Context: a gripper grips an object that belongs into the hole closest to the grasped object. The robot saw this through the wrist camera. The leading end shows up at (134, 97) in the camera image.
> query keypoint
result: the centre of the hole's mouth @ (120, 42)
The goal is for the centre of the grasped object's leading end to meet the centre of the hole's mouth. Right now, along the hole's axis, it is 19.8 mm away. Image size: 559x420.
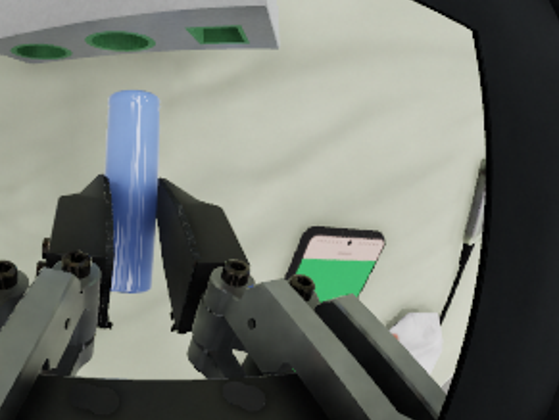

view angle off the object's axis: 71°
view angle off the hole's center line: 73°
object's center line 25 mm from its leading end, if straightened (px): (130, 169)
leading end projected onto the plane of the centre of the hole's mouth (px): (136, 42)
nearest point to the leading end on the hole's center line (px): (118, 96)
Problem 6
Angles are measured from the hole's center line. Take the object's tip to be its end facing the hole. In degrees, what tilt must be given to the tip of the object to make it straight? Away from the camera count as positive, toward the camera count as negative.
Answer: -10°
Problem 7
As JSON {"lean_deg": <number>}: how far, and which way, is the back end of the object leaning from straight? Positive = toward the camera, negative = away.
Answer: {"lean_deg": 10}
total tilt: 10°
